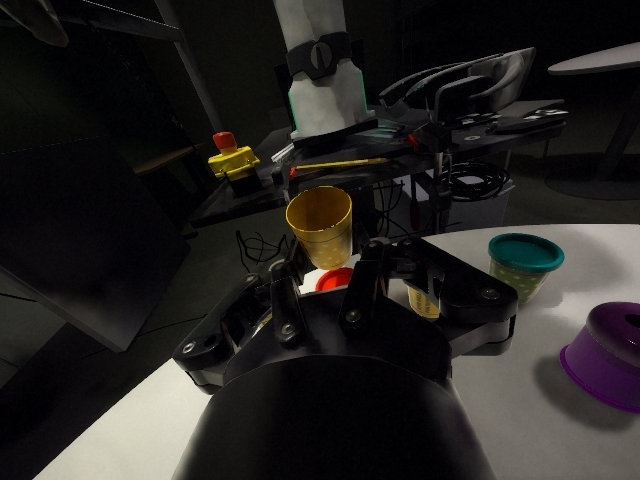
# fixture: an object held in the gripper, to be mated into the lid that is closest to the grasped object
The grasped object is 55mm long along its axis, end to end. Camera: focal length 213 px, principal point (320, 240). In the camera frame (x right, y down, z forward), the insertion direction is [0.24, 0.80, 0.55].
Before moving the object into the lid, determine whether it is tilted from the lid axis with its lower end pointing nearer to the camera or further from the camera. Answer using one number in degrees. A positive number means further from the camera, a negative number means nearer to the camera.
15
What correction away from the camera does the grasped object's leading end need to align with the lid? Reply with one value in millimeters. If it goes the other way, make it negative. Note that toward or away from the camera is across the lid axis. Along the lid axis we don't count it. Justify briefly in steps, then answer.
Lower end at (331, 253), lid at (340, 285)
Gap along the axis ≈ 40.7 mm
Pushed straight in, it lands at (339, 284)
Its miss has a component of 0.5 px further from the camera
Scale that way ≈ 0.75 px/mm
Offset = 0.5 / 0.75 = 0.7 mm
Final answer: -0.7
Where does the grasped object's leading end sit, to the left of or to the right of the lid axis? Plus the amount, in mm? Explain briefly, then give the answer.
Lower end at (331, 253), lid at (340, 285)
Gap along the axis ≈ 40.7 mm
Pushed straight in, it lands at (339, 284)
Its miss has a component of 0.4 px to the left
Scale that way ≈ 1.01 px/mm
Offset = 0.4 / 1.01 = 0.4 mm
Final answer: Left, 0.4 mm
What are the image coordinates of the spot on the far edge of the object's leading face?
(326, 238)
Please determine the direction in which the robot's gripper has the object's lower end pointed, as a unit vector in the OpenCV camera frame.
[0.20, 0.63, 0.75]
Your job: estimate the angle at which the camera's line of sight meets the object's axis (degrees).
37°
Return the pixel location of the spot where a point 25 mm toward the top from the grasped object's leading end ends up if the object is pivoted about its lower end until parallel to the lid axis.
(324, 230)
